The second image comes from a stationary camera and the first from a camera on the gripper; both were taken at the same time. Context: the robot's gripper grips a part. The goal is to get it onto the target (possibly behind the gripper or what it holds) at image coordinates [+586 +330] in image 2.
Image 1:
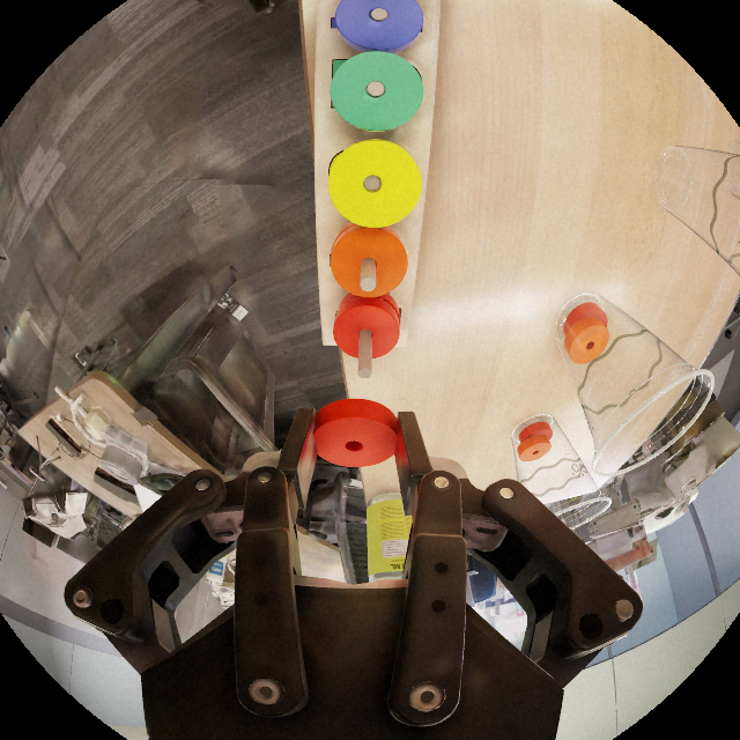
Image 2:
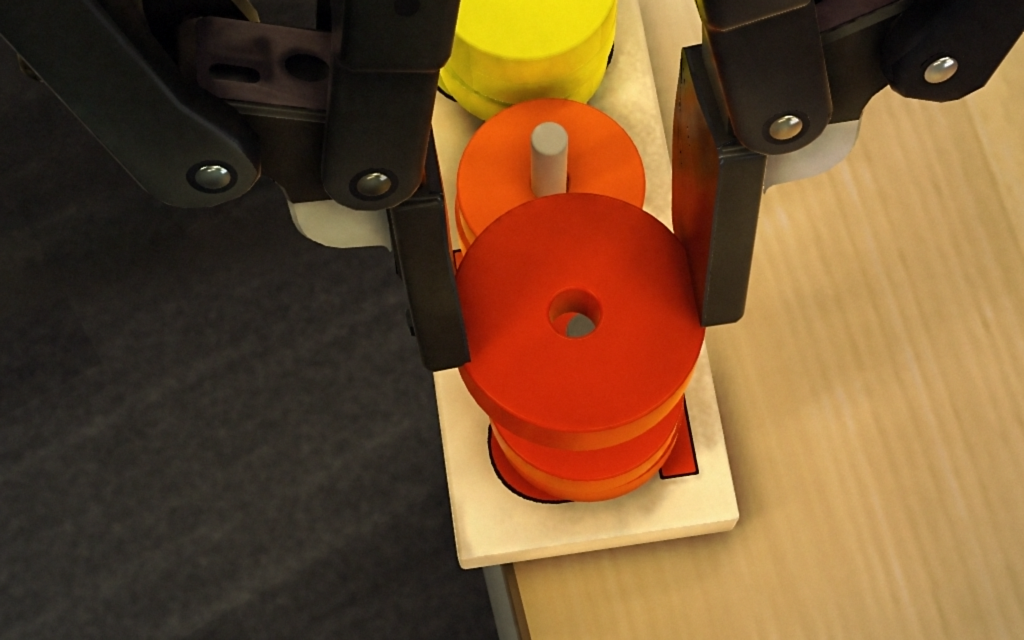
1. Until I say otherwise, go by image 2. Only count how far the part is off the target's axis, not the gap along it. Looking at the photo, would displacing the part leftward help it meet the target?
No

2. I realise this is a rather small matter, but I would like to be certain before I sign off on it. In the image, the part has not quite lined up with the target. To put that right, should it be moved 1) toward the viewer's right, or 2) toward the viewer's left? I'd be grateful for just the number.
1

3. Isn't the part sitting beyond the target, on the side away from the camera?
No

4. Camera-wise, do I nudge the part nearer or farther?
farther

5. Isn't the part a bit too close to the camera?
Yes
